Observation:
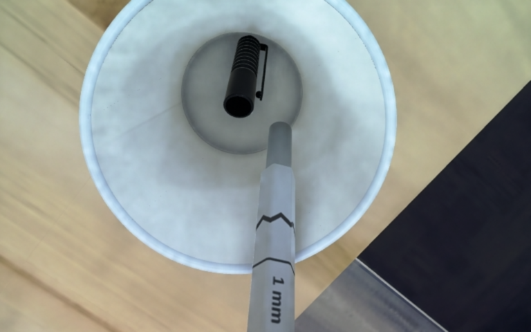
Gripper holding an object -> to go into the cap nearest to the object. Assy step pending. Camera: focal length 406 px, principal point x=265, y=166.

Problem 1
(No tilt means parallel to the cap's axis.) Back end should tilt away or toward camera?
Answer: away

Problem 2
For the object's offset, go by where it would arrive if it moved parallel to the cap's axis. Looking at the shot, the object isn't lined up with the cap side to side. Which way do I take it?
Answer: Left
